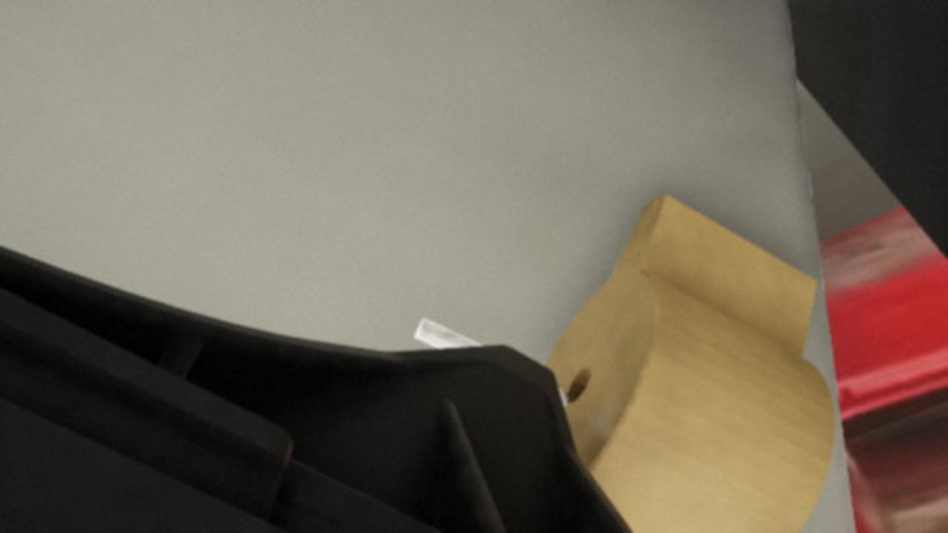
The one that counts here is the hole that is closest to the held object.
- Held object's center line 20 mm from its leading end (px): (473, 355)
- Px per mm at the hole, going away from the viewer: 1.7
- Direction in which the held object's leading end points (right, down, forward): [0.85, 0.47, 0.23]
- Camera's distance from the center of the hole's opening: 18.1 cm

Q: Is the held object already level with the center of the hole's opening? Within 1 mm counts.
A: No
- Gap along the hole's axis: 4.9 mm
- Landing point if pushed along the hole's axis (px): (584, 413)
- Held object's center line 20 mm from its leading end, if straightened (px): (472, 356)

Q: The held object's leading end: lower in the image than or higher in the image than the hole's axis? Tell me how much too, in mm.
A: 4.5 mm lower

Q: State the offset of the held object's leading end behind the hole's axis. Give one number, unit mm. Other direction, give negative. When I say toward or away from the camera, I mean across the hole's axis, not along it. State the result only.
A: -9.7

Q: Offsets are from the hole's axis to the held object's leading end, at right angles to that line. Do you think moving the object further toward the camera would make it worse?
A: Yes

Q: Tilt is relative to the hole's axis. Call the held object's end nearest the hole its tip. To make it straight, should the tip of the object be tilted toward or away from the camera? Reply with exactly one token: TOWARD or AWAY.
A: TOWARD

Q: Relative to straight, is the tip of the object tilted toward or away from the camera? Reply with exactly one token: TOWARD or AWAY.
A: AWAY
